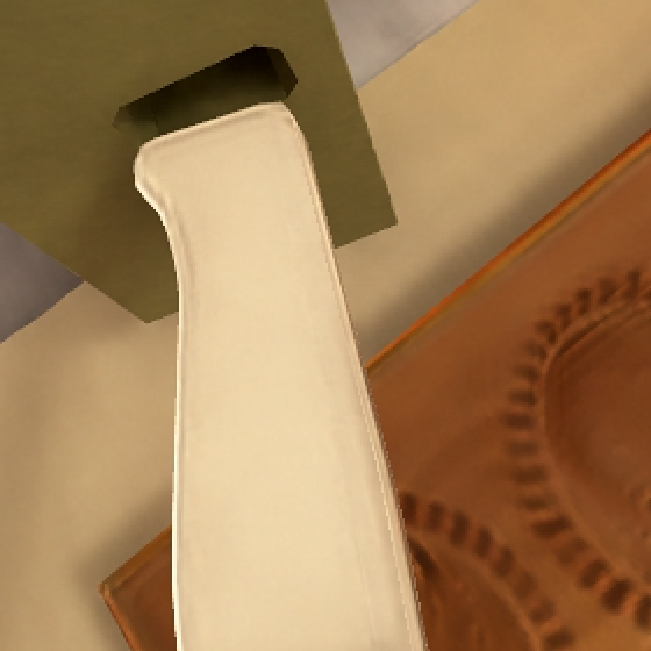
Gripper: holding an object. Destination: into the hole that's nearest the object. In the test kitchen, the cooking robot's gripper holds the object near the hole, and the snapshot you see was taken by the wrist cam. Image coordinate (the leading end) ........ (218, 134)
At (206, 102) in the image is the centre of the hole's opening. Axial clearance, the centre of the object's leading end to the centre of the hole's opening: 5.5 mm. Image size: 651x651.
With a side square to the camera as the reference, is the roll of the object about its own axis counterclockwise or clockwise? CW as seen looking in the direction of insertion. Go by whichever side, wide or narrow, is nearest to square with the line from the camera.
counterclockwise
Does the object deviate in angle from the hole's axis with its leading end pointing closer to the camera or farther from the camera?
farther
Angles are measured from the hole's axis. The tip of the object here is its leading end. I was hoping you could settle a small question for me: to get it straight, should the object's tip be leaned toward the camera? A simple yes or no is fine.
Yes
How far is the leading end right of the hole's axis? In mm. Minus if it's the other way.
0
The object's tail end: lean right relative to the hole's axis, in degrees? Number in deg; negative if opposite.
-8.8
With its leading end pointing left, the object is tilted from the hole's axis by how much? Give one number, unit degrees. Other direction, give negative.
-8.8
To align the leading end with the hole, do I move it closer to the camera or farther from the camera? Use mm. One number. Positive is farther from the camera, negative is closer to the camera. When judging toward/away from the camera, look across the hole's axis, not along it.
0
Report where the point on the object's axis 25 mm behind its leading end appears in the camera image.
(241, 311)
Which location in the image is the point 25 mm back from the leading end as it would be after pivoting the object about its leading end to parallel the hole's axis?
(281, 314)
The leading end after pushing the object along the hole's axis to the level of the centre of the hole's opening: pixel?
(207, 101)
